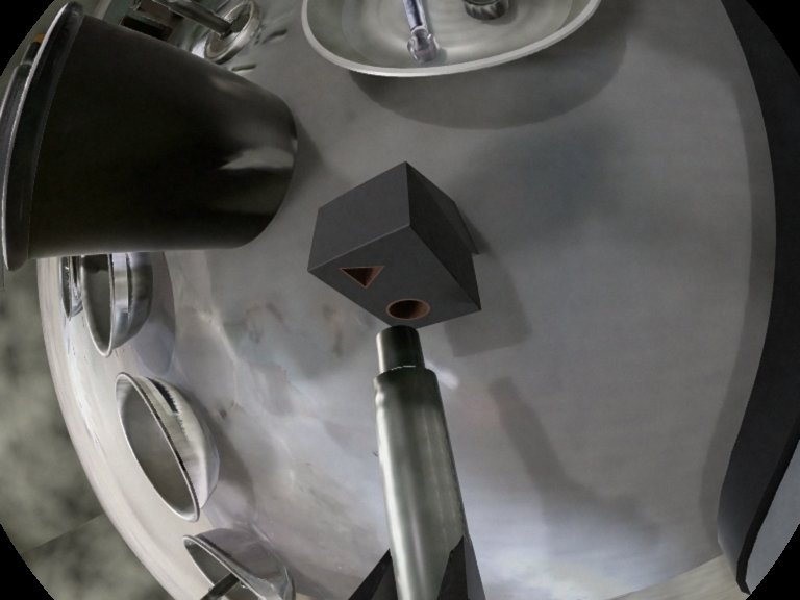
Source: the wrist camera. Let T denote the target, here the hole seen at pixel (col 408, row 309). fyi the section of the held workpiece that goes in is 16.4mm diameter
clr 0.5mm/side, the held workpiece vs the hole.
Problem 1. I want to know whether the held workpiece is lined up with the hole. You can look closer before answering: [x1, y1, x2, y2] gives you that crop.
[290, 230, 570, 510]
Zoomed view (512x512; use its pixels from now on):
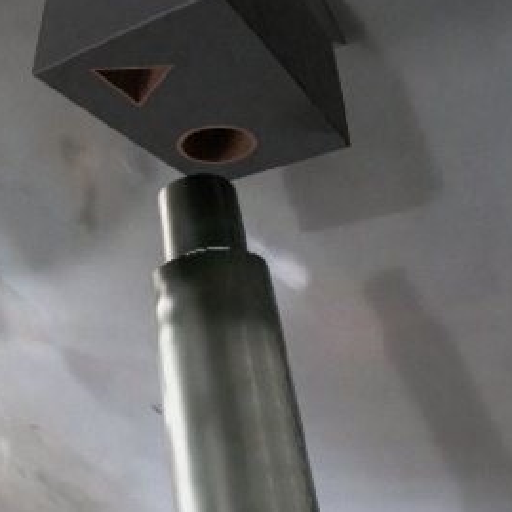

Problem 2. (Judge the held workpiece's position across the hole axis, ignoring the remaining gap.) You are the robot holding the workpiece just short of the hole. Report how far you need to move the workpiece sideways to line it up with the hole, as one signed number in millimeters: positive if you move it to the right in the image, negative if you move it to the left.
+4.7 mm

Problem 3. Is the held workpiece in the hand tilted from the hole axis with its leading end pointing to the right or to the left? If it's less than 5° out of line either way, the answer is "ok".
left

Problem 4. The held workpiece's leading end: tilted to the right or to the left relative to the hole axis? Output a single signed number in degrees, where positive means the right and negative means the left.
-6

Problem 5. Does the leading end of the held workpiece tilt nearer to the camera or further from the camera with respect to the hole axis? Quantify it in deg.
further, 11°

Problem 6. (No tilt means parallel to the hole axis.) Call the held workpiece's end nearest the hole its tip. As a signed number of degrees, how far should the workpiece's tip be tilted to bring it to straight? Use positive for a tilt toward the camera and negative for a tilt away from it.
+11°

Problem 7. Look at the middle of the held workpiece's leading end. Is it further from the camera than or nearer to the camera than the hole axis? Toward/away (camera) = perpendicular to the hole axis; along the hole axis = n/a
nearer

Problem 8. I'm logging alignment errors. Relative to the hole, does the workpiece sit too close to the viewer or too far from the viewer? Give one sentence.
It sits too close to the viewer.

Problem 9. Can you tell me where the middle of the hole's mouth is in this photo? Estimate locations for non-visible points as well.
(216, 145)

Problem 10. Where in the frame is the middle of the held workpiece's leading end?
(197, 197)

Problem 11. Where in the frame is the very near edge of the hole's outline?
(216, 127)

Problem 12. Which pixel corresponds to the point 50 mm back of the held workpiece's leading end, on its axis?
(234, 437)

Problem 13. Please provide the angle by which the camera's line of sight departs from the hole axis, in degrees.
62°

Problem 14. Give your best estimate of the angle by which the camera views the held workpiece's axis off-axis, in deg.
56°

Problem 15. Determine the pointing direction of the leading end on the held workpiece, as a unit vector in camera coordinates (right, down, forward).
[-0.13, -0.74, 0.66]

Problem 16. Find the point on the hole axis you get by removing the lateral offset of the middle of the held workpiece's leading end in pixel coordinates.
(219, 217)

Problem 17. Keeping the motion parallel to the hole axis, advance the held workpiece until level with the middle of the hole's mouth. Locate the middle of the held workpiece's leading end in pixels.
(195, 120)

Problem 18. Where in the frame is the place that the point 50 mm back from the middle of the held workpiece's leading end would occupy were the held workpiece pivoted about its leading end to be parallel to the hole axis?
(204, 444)
